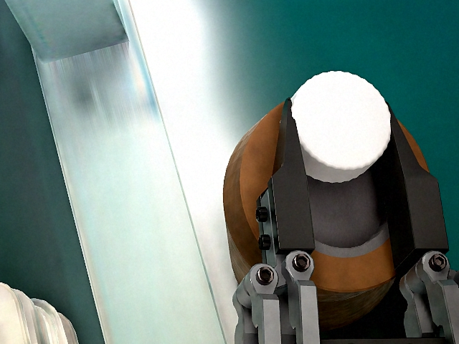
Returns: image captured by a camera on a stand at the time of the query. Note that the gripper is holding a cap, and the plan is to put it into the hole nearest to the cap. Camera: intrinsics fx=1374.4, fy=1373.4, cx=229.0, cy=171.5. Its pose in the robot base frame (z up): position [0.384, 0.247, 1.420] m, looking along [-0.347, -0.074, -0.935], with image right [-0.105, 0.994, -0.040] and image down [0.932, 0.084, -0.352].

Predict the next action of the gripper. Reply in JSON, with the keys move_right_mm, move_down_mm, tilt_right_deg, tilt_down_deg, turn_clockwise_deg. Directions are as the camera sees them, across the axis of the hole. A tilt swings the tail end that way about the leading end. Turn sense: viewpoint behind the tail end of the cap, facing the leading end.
{"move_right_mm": 5.1, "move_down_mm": 18.8, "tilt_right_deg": 3, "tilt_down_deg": 3, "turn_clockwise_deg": 0}
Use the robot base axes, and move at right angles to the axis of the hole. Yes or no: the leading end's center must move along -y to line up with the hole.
No
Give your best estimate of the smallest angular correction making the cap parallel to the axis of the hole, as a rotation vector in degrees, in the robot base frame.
[-4, 3, -1]
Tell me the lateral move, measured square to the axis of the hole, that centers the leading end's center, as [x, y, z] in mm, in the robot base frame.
[18.0, 6.7, -3.5]
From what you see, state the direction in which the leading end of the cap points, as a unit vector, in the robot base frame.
[-0.01, -0.29, -0.96]
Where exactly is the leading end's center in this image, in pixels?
(329, 133)
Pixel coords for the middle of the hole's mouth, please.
(339, 188)
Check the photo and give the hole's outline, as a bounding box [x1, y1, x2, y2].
[282, 131, 394, 248]
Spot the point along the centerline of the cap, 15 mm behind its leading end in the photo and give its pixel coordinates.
(342, 119)
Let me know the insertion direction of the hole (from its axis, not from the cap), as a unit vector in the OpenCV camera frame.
[-0.30, 0.25, 0.92]
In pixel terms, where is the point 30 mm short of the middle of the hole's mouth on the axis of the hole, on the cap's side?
(373, 167)
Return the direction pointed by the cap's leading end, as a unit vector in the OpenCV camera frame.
[-0.25, 0.31, 0.92]
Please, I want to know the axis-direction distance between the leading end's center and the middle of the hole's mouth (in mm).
4.1 mm
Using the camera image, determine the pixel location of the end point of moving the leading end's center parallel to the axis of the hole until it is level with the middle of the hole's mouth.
(325, 136)
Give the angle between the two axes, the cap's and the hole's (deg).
5°
